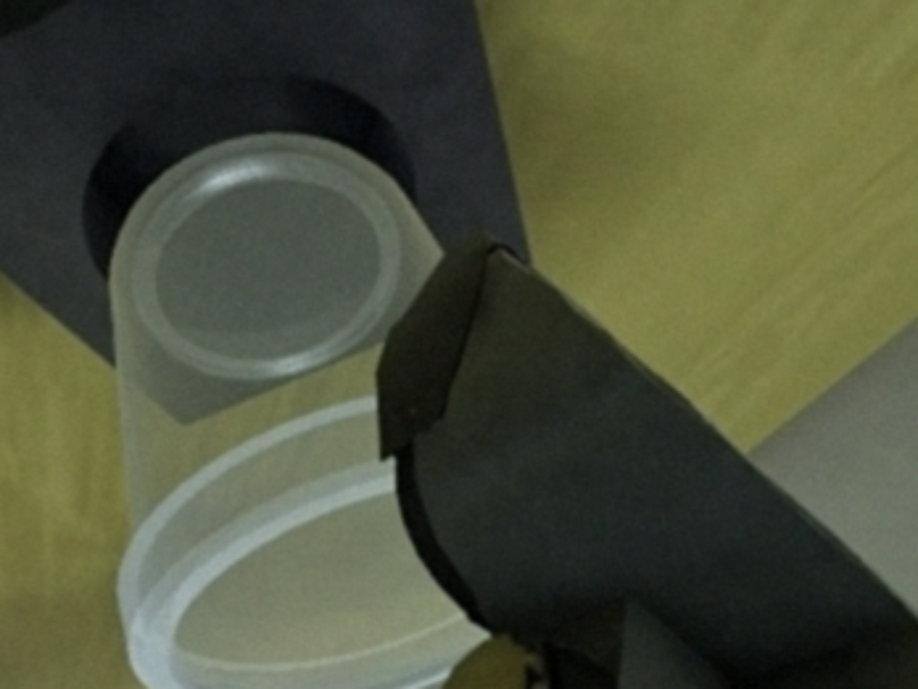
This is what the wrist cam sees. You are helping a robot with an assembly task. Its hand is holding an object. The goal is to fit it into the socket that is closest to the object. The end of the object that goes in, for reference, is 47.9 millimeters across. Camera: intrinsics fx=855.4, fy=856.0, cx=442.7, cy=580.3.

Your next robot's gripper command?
Swing the object's rear end 2 degrees left and 7 degrees away from the camera, pivoting on its leading end. Then guide it straight in.
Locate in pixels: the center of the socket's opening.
x=258, y=224
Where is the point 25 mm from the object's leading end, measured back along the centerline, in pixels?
x=315, y=400
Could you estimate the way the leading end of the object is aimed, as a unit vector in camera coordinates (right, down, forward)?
[-0.33, -0.84, 0.43]
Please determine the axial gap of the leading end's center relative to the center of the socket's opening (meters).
0.0088 m
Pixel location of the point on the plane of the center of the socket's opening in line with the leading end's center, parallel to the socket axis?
x=255, y=224
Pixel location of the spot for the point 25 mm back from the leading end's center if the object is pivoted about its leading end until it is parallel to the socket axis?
x=312, y=415
